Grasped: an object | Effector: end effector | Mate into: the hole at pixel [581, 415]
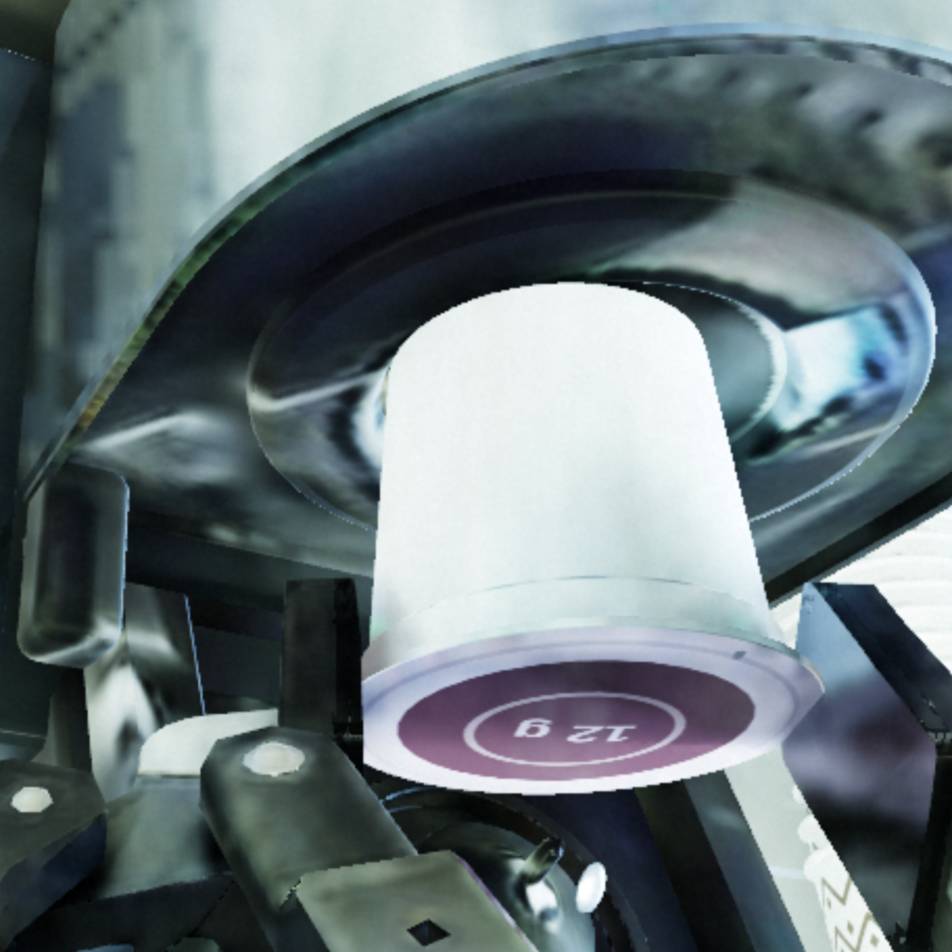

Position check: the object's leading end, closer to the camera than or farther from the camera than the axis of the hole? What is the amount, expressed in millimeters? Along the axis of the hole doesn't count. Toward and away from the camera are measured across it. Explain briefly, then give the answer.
Leading end at (544, 370), hole at (581, 415)
Gap along the axis ≈ 2.7 mm
Pushed straight in, it lands at (542, 350)
Its miss has a component of 68.7 px closer to the camera
Scale that way ≈ 4.41 px/mm
Offset = 68.7 / 4.41 = 15.6 mm
Answer: closer, 15.6 mm
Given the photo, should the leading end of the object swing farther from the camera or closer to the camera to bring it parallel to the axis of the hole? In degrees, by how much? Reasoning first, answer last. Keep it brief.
Leading end at (544, 370)
30 mm back along its center line: (564, 602)
If it were straight, that would be at (564, 600)
The difference has a component of 2.0 px farther from the camera
At about 3.85 px/mm, that's 2.0 / 3.85 = 0.5 mm
Its back end leans asin(0.5 / 30) = 1° that way, so its leading end points closer to the camera
Answer: farther, 1°
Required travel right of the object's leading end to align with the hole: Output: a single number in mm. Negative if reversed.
+3.9
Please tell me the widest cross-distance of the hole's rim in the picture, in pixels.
440 px
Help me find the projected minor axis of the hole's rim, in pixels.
225 px
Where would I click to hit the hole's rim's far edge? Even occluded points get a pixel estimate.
(589, 515)
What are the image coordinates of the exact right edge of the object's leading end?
(705, 352)
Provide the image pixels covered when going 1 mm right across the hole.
8.0
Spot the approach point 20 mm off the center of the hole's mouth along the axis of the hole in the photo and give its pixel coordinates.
(595, 556)
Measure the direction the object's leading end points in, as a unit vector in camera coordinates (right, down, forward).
[0.00, -0.90, 0.44]
